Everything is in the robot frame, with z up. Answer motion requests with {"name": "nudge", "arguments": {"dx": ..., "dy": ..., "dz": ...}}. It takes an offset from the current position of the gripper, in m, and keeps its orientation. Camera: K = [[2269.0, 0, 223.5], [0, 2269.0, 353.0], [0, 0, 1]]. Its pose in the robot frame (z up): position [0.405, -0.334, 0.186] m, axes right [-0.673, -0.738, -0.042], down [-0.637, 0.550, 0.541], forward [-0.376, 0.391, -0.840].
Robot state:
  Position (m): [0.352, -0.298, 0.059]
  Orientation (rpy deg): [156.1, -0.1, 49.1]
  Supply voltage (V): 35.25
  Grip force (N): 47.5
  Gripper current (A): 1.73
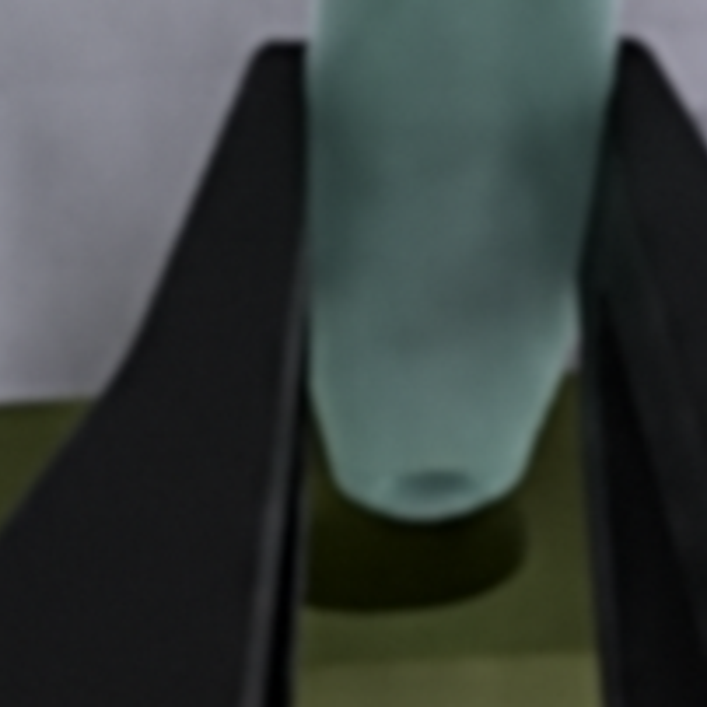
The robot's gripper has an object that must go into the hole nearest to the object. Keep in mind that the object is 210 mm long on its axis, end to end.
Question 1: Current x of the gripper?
0.352 m
